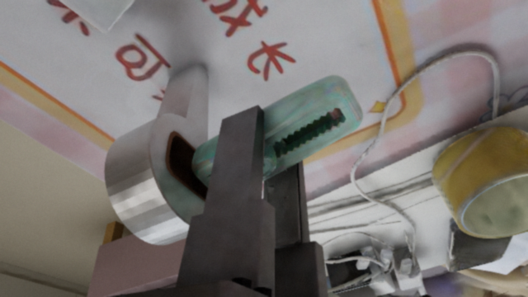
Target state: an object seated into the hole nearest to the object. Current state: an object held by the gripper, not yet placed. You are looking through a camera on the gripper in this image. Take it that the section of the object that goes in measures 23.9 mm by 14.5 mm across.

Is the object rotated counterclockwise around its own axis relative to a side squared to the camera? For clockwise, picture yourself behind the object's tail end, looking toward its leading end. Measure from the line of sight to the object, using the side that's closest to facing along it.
yes
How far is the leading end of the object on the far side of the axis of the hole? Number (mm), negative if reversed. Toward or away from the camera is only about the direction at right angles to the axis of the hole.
3.6
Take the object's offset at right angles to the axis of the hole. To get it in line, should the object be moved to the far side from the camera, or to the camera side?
To the camera side, 3.6 mm.
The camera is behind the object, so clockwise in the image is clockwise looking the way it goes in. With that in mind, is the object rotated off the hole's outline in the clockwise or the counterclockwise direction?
It's rotated off in the clockwise direction.
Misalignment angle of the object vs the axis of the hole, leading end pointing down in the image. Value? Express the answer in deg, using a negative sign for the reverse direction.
5
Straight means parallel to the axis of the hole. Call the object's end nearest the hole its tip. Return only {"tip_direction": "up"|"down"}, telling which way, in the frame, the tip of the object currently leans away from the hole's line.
{"tip_direction": "down"}
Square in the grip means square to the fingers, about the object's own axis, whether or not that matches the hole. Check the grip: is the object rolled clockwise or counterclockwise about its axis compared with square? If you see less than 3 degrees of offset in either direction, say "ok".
clockwise
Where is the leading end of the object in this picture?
(203, 177)
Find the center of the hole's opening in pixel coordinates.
(193, 169)
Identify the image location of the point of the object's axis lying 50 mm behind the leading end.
(306, 121)
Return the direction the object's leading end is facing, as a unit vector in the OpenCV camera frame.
[-0.84, 0.45, 0.32]
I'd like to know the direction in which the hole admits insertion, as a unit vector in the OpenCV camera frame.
[-0.88, 0.37, 0.30]
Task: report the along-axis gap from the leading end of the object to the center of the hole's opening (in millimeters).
0.9 mm
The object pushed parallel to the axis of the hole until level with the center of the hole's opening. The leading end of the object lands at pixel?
(202, 178)
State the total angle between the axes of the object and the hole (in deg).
5 degrees
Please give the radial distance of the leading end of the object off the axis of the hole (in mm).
6.0 mm
